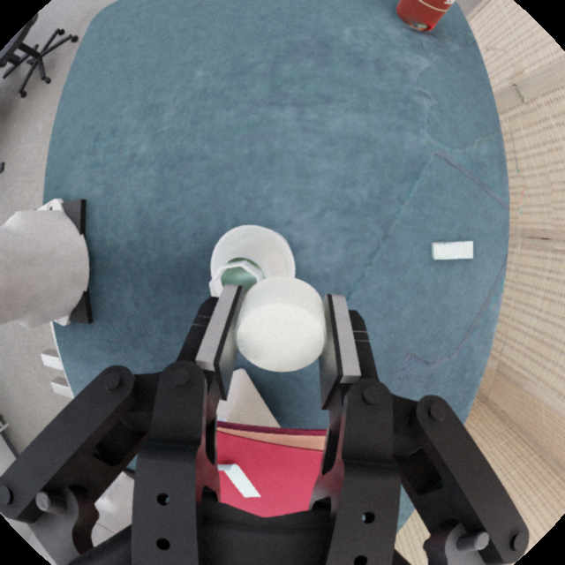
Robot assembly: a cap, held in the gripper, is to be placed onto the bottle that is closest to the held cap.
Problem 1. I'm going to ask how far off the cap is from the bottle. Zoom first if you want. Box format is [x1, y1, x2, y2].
[150, 170, 390, 410]
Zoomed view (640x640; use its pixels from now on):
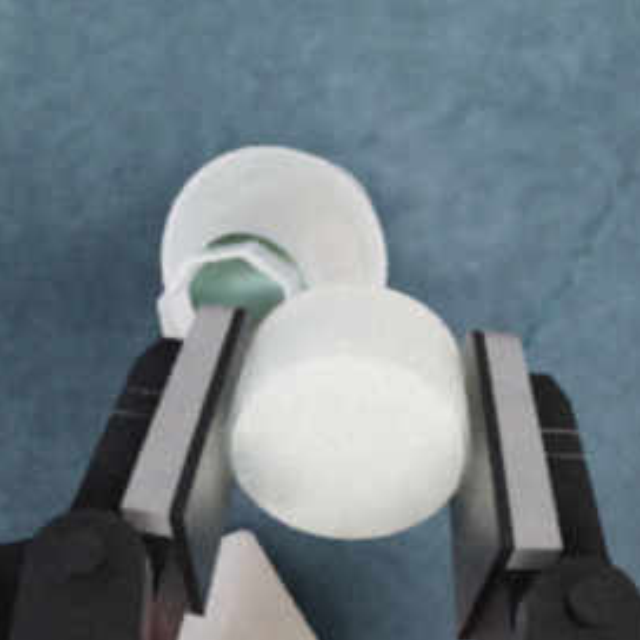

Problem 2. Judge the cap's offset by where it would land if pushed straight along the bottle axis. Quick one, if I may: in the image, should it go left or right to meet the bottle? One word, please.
left

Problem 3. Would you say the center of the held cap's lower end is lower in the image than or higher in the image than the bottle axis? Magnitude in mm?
Lower, 4 mm

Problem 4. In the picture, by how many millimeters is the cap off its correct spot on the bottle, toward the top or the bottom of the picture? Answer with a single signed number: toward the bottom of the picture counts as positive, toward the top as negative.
+4 mm

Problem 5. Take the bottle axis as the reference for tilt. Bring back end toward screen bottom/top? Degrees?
Toward screen top, 18°

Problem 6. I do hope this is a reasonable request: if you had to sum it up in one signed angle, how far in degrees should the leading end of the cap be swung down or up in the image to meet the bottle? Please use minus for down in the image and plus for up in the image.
-18°
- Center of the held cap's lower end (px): x=352, y=381
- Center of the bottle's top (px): x=227, y=321
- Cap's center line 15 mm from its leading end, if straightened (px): x=351, y=419
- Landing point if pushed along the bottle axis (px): x=354, y=344
